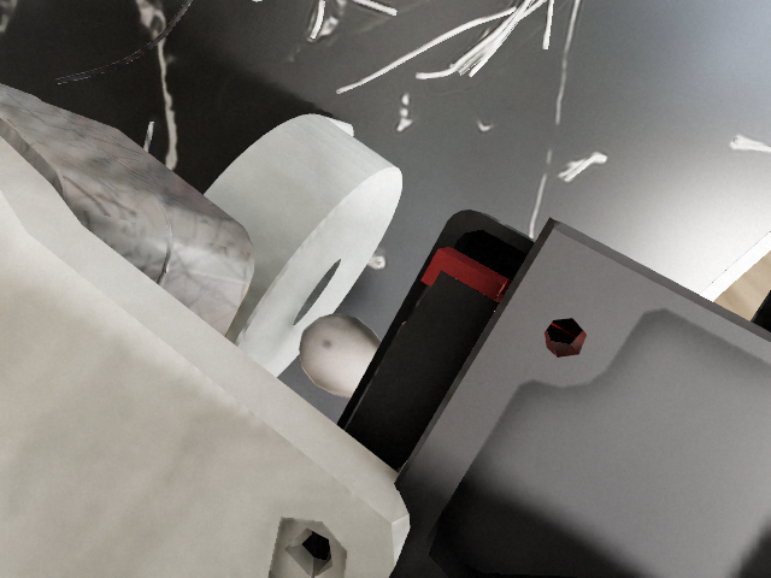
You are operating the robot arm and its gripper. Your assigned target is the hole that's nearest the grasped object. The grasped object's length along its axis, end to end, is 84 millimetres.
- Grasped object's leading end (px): (305, 331)
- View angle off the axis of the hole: 78°
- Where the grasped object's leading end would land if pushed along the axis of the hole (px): (293, 322)

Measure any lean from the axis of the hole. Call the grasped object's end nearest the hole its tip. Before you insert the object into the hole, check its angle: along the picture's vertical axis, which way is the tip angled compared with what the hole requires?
Down

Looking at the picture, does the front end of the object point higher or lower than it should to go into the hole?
lower
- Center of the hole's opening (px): (317, 292)

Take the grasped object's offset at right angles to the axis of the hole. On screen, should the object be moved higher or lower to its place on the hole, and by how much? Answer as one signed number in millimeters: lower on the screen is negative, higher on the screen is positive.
+9 mm

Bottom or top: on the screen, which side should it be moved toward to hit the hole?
top

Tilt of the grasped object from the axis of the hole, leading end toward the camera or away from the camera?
Away

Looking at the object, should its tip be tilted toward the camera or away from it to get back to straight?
toward
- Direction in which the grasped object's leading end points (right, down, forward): [-0.80, -0.50, 0.32]
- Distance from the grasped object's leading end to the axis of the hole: 0.9 cm
